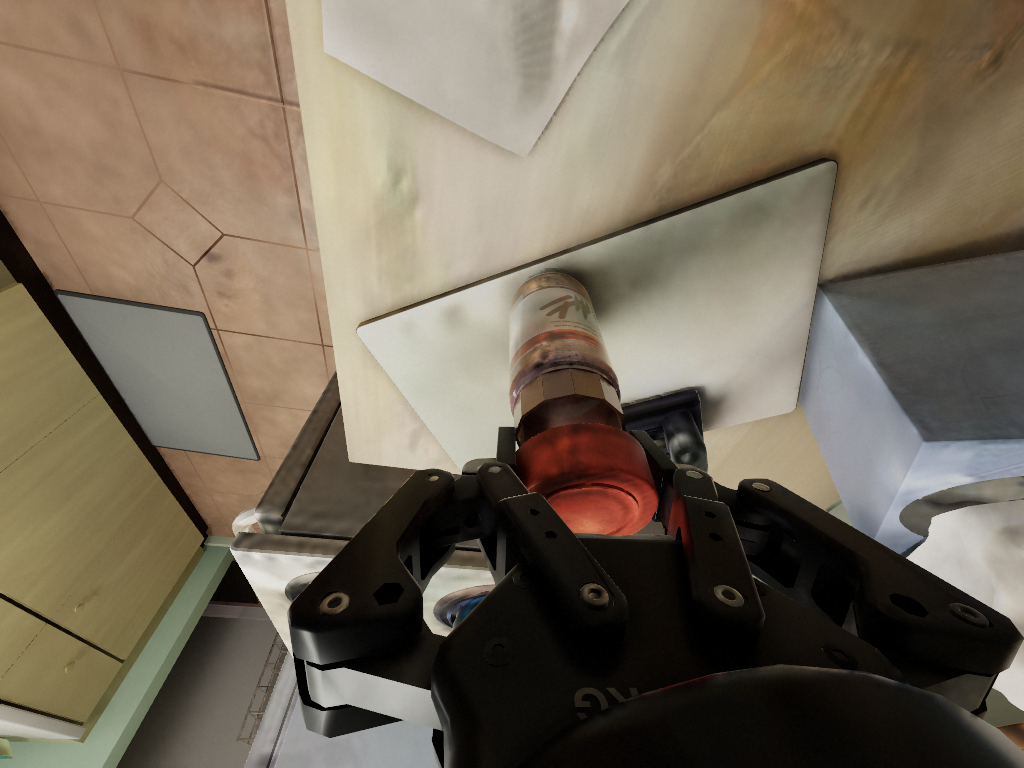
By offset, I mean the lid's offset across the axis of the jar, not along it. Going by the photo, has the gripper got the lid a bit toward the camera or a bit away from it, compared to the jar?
A bit away from the camera, 2 mm.
